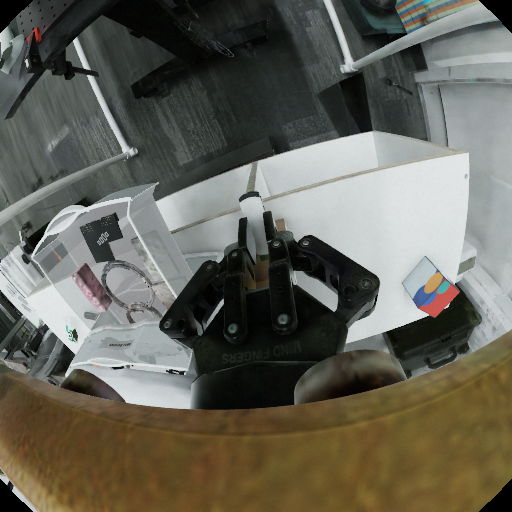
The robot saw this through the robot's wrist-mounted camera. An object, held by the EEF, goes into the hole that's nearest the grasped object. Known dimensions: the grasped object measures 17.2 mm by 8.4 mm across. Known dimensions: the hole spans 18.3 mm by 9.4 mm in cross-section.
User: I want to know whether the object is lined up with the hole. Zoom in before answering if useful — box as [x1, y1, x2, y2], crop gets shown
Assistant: [230, 180, 330, 280]
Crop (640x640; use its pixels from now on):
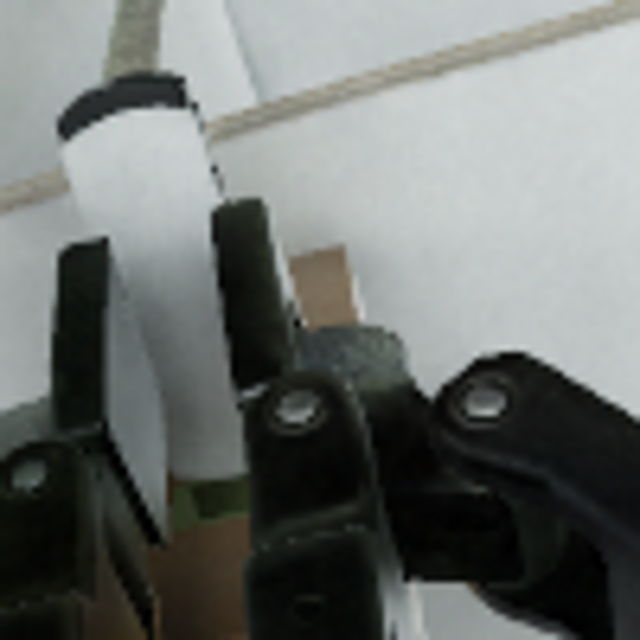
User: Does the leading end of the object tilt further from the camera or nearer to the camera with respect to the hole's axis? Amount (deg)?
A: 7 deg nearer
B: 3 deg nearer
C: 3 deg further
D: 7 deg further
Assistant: A
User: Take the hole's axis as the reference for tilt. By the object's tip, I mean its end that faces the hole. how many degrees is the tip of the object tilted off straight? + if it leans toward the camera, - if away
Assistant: +7°
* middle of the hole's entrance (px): (252, 489)
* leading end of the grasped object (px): (243, 472)
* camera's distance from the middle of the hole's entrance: 20.3 cm
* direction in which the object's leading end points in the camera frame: [0.30, 0.87, 0.40]
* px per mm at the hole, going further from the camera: 3.9
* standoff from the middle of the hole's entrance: 1.8 mm
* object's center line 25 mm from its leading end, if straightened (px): (189, 314)
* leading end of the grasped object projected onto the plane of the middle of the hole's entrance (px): (247, 483)
